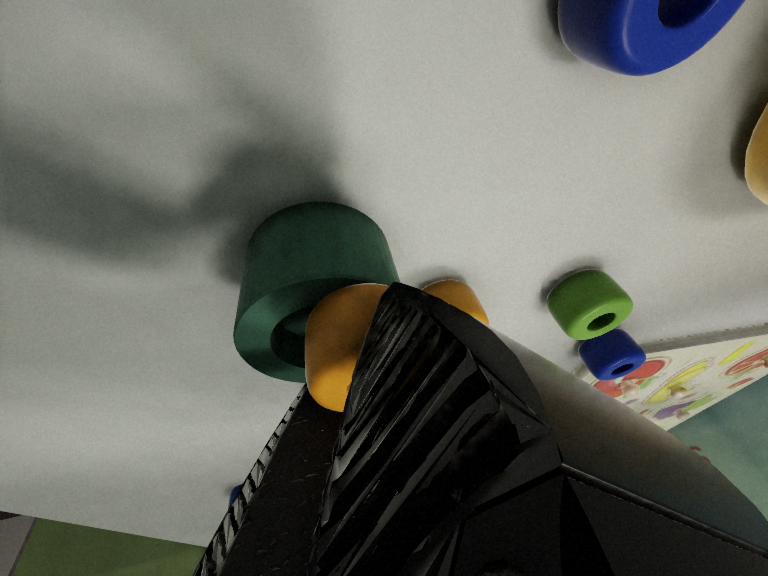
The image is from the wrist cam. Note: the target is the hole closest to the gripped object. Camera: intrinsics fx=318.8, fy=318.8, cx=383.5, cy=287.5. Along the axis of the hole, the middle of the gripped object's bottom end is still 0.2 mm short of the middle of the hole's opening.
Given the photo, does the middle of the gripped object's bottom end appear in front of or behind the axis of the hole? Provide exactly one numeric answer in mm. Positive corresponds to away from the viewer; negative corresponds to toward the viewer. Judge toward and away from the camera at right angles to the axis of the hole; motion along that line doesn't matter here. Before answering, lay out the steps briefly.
Leading end at (361, 317), hole at (328, 339)
Gap along the axis ≈ 0.2 mm
Pushed straight in, it lands at (361, 316)
Its miss has a component of 17.6 px toward the viewer
Scale that way ≈ 2.36 px/mm
Offset = 17.6 / 2.36 = 7.5 mm
=> -7.5
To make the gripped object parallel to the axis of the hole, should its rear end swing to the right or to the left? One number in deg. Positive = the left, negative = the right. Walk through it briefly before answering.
Leading end at (361, 317)
10 mm back along its center line: (367, 351)
If it were straight, that would be at (368, 351)
The difference has a component of 0.5 px to the left
At about 4.36 px/mm, that's 0.5 / 4.36 = 0.1 mm
Its rear end leans asin(0.1 / 10) = 1° that way, so its leading end points to the right
=> -1
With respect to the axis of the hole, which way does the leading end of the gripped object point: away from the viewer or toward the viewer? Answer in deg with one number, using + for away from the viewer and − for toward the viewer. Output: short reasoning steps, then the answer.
If it were straight, the gripped object would be seen about 51° from end-on
It's seen about 52° from end-on
Its rear end leans 52 - 51 = 1° away from the viewer, so its leading end points toward the viewer
=> -1
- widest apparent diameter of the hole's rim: 112 px
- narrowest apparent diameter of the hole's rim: 65 px
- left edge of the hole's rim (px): (271, 348)
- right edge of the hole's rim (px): (382, 331)
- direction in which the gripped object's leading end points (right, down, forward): [-0.18, -0.72, 0.67]
